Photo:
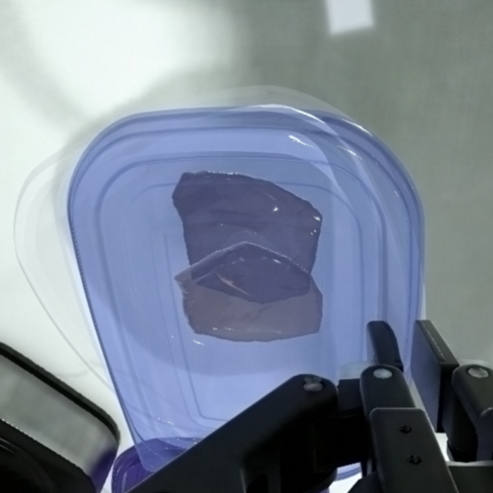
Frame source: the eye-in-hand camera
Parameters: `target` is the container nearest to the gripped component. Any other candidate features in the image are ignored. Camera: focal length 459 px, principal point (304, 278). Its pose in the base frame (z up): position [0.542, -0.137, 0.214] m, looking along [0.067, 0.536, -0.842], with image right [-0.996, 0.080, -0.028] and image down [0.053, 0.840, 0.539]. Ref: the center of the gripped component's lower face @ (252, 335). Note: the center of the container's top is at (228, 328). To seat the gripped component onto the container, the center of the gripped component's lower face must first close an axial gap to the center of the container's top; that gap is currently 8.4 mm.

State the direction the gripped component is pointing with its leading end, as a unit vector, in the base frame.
[-0.05, 0.04, -1.00]
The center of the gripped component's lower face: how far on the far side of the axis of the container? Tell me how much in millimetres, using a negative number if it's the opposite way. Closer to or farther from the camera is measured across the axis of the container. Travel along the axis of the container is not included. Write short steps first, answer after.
Leading end at (252, 335), container at (228, 328)
Gap along the axis ≈ 8.4 mm
Pushed straight on, it lands at (254, 321)
Its miss has a component of 12.5 px to the near side
Scale that way ≈ 1.97 px/mm
Offset = 12.5 / 1.97 = 6.3 mm
Final answer: -6.3
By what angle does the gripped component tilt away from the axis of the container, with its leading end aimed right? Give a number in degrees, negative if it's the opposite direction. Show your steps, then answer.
Leading end at (252, 335)
10 mm back along its center line: (246, 352)
If it were straight, that would be at (248, 353)
The difference has a component of 1.8 px left
At about 2.8 px/mm, that's 1.8 / 2.8 = 0.6 mm
Its tail end leans asin(0.6 / 10) = 3° that way, so its leading end points right
Final answer: 3
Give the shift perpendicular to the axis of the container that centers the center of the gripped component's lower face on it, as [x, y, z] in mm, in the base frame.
[11.0, 2.9, 0.0]
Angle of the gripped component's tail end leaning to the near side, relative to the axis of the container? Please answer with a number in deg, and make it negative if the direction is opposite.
1
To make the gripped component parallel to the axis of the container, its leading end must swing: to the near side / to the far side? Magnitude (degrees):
Near side, 1°
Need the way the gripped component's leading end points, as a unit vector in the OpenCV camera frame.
[0.08, -0.51, 0.86]
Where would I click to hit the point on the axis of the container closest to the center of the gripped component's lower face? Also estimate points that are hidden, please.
(224, 342)
